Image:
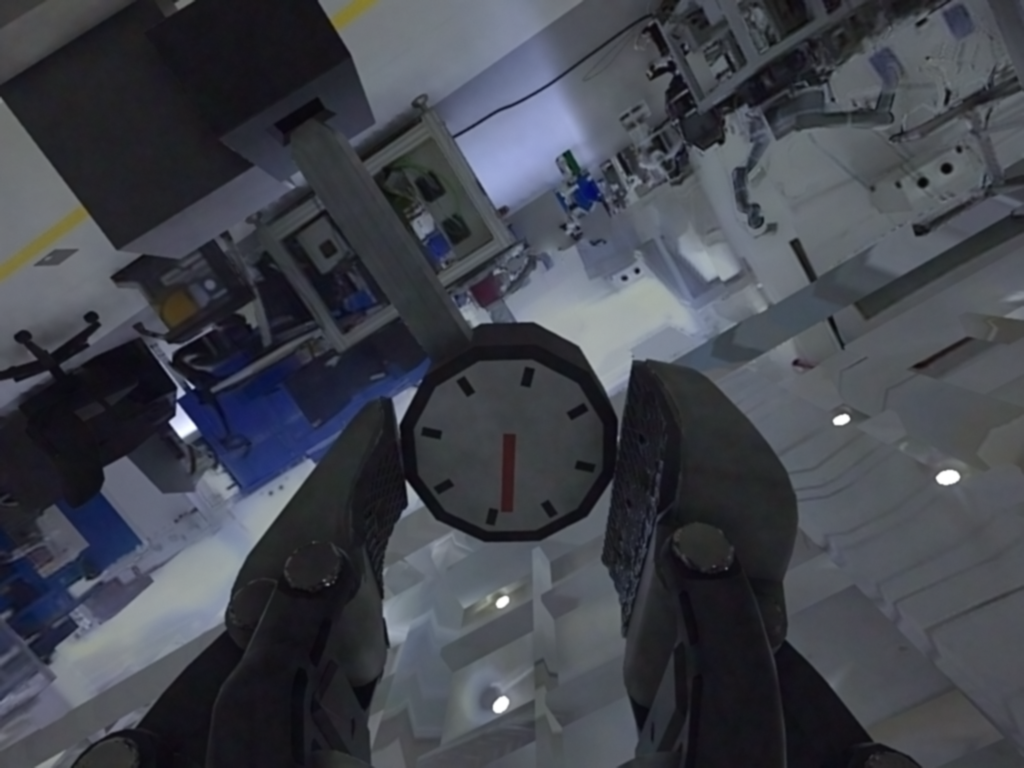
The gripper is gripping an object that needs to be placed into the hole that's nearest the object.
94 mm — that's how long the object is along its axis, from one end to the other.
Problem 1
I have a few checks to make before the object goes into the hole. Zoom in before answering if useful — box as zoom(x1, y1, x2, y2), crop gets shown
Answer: zoom(160, 20, 430, 290)
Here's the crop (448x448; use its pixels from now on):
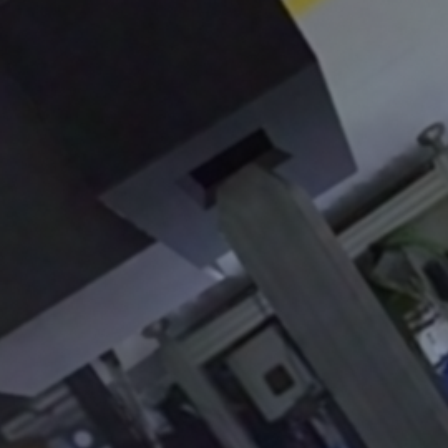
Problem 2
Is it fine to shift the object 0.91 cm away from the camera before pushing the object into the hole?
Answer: Not yet. Swing the object's back end 4° toward the camera, pivoting on its leading end. Twist it 12° clockwise, as seen from its back end. Then make that move, and push it straight in.
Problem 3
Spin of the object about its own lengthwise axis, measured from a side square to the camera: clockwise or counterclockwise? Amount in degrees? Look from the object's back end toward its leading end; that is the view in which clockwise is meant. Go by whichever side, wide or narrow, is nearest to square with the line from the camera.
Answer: 14° counterclockwise
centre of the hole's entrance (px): (237, 167)
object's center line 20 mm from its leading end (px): (347, 334)
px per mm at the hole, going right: 8.3
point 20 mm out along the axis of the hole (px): (332, 314)
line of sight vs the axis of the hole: 71°
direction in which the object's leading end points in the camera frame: [-0.53, -0.81, -0.27]
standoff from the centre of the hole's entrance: 0.41 cm
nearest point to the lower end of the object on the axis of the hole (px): (257, 198)
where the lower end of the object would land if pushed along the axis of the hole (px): (218, 142)
